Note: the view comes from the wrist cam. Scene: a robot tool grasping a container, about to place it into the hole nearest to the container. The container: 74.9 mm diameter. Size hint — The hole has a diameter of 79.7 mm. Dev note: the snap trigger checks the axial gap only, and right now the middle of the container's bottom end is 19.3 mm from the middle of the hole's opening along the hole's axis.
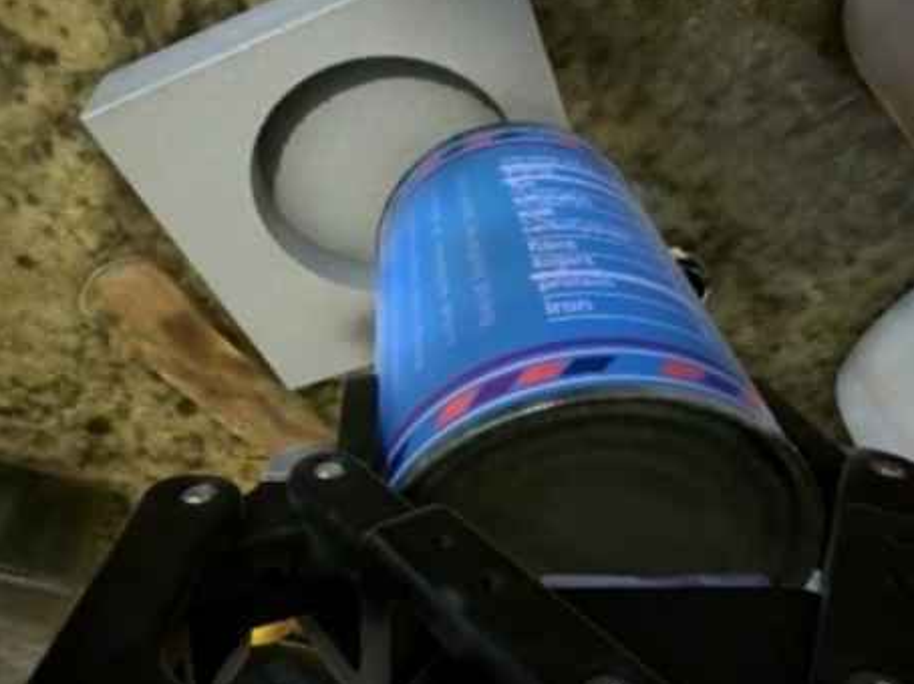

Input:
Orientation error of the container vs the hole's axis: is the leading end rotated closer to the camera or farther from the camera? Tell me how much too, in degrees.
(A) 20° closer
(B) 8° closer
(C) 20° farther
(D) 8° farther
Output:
D
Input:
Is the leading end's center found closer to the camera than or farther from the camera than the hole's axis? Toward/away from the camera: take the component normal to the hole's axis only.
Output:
Farther
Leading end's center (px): [508, 248]
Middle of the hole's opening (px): [387, 187]
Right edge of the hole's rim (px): [523, 172]
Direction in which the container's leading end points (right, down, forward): [-0.03, -0.54, 0.84]
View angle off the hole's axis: 32°
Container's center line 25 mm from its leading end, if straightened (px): [519, 306]
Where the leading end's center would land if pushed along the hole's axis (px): [501, 210]
